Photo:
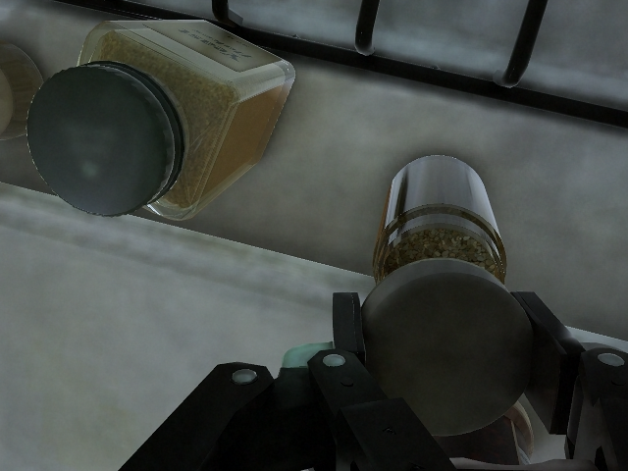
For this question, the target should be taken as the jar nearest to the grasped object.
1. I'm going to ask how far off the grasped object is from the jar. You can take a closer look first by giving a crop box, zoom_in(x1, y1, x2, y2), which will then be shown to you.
zoom_in(300, 120, 620, 440)
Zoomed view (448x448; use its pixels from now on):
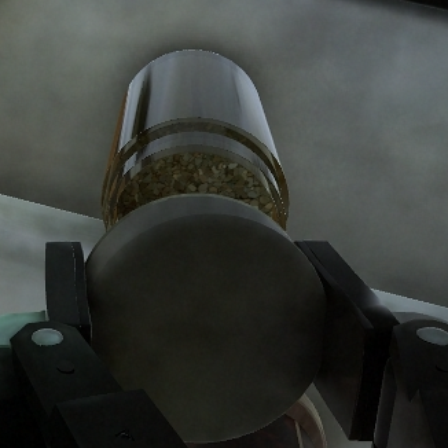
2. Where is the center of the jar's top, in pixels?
[193, 228]
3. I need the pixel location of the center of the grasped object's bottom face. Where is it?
[191, 303]
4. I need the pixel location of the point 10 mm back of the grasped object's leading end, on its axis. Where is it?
[201, 325]
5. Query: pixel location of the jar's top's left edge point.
[104, 229]
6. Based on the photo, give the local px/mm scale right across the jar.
4.6
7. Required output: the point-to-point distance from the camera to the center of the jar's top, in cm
18.3 cm
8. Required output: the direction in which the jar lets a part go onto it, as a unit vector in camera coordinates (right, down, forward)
[0.18, -0.35, 0.92]
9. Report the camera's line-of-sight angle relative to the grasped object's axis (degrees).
25.9
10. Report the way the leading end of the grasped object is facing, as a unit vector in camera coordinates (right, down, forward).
[0.01, -0.23, 0.97]
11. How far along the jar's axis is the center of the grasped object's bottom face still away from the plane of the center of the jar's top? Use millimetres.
24 mm
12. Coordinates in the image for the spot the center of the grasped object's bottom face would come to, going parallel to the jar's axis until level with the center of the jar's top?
[189, 248]
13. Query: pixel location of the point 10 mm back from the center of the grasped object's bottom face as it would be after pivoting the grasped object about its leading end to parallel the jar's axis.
[191, 331]
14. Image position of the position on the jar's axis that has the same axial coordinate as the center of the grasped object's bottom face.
[195, 282]
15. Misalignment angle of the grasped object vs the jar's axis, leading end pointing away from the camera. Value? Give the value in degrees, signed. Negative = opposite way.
6.2
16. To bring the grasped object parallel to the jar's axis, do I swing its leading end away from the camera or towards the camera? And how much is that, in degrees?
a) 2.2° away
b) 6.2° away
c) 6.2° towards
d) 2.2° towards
c
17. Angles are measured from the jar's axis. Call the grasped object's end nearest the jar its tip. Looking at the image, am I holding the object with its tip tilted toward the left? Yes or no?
Yes
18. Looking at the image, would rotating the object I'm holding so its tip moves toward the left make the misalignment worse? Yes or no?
Yes
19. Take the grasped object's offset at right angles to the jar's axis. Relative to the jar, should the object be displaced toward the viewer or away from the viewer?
Toward the viewer
